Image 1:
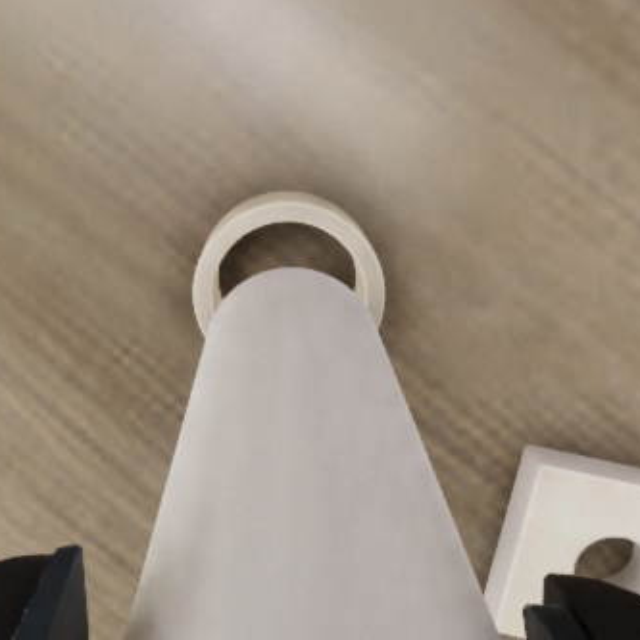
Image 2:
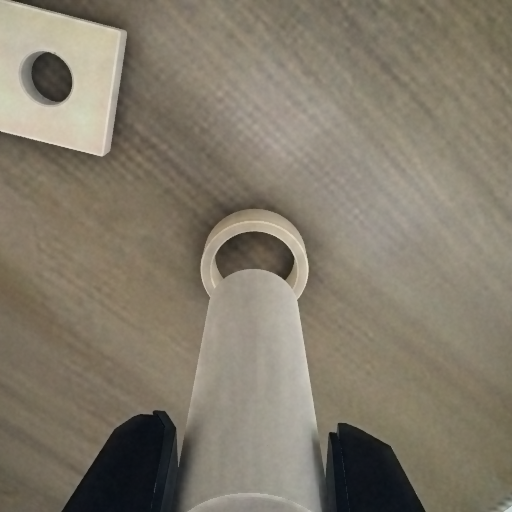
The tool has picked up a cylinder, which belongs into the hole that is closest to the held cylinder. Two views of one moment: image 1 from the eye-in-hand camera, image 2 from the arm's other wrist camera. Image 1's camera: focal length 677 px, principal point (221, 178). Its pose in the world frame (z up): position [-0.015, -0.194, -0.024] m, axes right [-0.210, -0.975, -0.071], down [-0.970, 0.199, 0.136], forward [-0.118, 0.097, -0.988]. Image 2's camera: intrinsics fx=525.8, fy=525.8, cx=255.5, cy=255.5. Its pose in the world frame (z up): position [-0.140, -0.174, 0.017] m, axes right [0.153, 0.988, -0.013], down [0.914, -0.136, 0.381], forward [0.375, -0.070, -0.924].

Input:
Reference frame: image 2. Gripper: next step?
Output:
It's lined up and straight, so guide it straight in.

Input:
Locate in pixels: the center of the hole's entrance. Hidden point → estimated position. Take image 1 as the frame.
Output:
(288, 297)

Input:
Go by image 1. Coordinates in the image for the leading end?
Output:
(292, 350)

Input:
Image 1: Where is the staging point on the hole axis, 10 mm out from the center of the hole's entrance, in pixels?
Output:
(289, 312)

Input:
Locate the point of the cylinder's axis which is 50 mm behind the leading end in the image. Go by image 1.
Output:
(305, 552)

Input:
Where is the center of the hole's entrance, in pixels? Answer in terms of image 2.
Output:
(254, 272)

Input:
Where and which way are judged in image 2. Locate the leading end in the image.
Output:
(253, 309)

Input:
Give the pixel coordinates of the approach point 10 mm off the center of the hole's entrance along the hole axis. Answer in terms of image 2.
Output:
(253, 283)

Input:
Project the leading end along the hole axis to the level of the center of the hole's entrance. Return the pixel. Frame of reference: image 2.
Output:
(254, 272)

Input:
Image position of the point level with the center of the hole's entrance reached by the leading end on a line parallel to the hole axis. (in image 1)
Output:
(287, 296)

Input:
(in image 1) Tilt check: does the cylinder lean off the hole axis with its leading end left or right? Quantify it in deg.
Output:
0°
